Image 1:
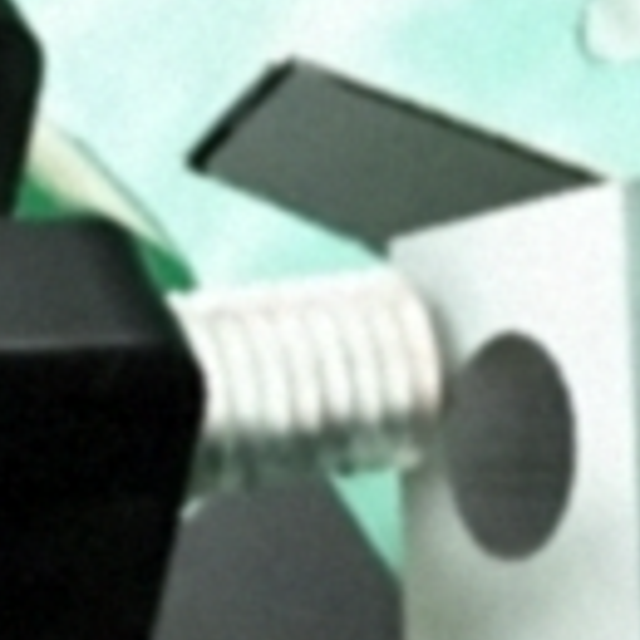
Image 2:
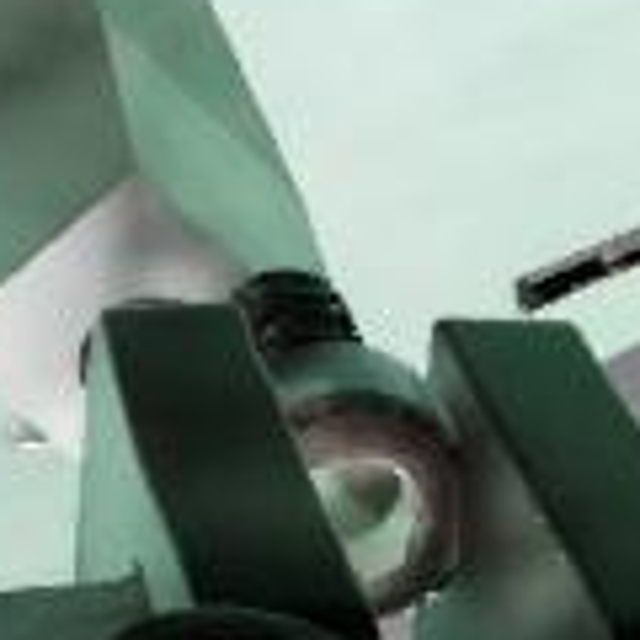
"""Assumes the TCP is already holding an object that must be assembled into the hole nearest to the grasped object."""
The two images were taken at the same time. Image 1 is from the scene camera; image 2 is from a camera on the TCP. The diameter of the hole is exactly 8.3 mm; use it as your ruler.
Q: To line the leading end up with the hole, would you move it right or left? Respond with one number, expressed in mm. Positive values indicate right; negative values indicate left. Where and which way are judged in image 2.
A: -7.3
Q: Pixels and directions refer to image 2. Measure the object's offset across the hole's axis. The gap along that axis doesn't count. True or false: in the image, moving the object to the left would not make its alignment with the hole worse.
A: True
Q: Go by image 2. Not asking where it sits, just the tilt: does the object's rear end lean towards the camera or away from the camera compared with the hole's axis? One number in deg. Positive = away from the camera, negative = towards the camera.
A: -10
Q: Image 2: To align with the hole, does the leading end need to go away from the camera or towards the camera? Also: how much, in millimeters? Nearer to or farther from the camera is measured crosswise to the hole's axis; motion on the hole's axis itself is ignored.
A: away, 0.3 mm
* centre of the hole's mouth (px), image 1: [509, 445]
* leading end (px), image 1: [390, 369]
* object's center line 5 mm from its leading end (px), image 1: [271, 385]
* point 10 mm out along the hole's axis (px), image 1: [270, 439]
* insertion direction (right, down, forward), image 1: [0.89, 0.07, 0.46]
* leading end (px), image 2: [285, 333]
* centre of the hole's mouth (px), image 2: [153, 361]
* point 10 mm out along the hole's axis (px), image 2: [175, 462]
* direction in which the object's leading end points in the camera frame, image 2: [0.02, -0.22, 0.98]
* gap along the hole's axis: 0.8 mm
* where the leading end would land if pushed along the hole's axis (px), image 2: [282, 326]
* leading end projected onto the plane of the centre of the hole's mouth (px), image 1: [407, 370]
